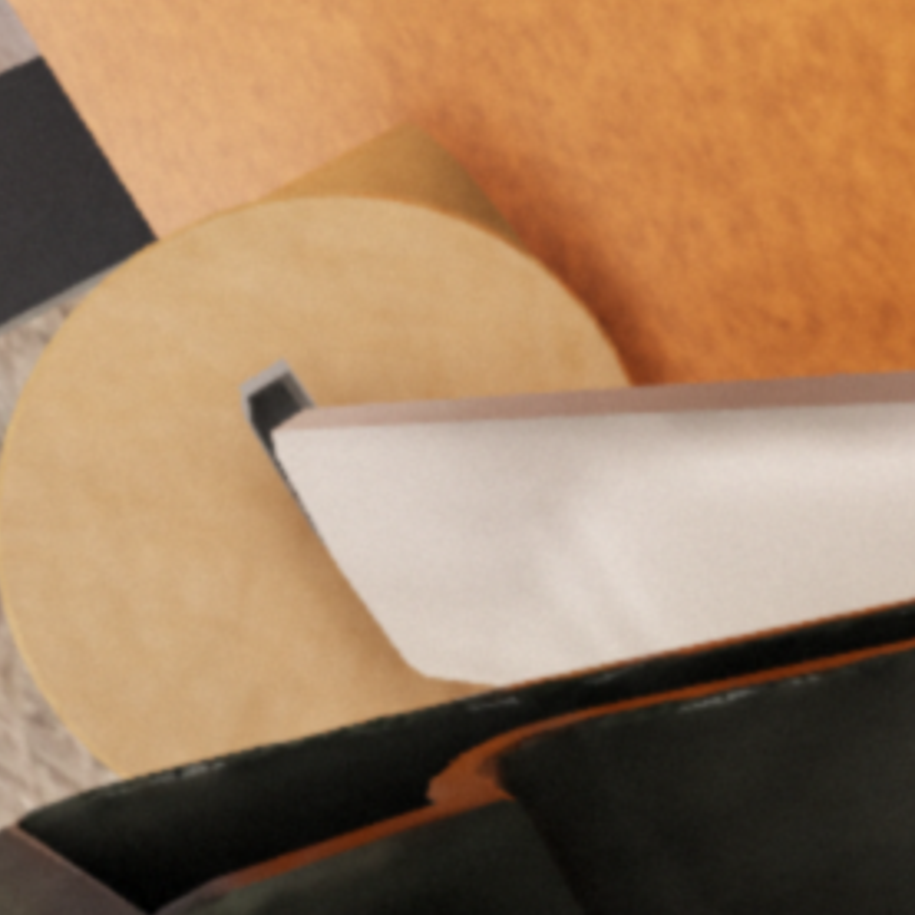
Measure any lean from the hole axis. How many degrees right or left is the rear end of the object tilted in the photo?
19° right.
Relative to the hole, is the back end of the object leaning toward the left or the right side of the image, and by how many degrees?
Toward the right side, 19 degrees
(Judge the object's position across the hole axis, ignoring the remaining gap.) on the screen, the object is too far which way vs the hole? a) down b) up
a
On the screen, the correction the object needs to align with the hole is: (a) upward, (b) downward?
(a) upward
